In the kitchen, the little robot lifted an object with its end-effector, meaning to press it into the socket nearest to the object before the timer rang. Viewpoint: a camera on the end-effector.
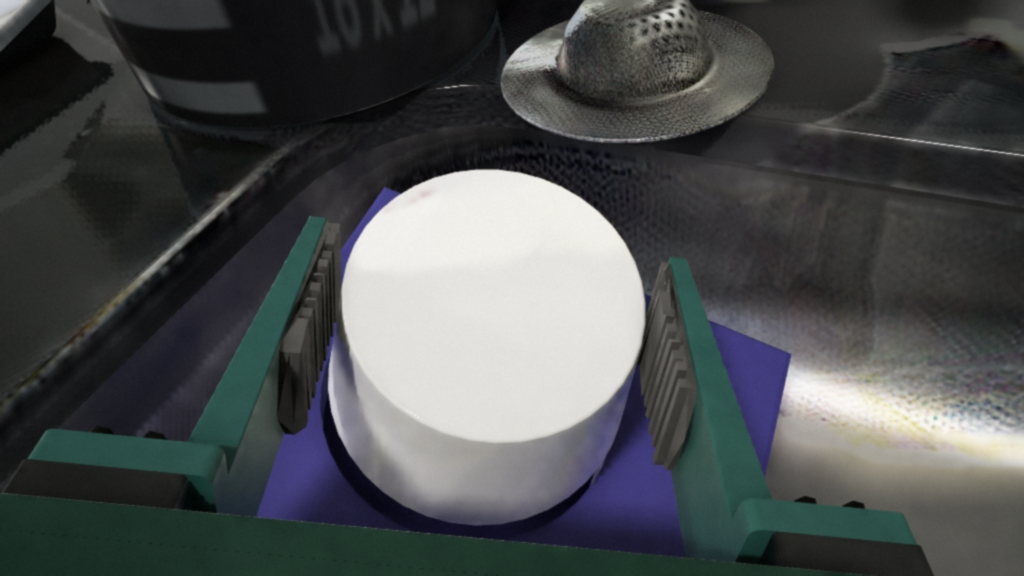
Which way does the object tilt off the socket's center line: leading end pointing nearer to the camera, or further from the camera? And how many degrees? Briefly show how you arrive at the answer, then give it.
Leading end at (479, 375)
50 mm back along its center line: (496, 293)
If it were straight, that would be at (504, 270)
The difference has a component of 22.8 px nearer to the camera
At about 3.6 px/mm, that's 22.8 / 3.6 = 6.3 mm
Its tail end leans asin(6.3 / 50) = 7° that way, so its leading end points further from the camera
=> 7 deg further
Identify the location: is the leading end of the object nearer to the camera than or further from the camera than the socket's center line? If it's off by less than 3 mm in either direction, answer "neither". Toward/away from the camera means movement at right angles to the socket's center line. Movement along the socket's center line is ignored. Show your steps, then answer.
Leading end at (479, 375), socket at (470, 395)
Gap along the axis ≈ 12.1 mm
Pushed straight in, it lands at (474, 395)
Its miss has a component of 1.2 px further from the camera
Scale that way ≈ 3.09 px/mm
Offset = 1.2 / 3.09 = 0.4 mm
=> neither
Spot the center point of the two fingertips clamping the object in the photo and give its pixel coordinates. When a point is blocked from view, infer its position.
(494, 281)
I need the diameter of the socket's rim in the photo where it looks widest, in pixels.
295
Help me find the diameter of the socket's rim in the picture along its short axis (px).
263
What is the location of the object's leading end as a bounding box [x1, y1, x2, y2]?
[328, 248, 623, 524]
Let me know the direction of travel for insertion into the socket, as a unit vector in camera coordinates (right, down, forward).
[-0.15, 0.56, 0.81]
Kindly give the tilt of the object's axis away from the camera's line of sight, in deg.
22
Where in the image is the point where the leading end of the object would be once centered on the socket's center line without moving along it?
(475, 375)
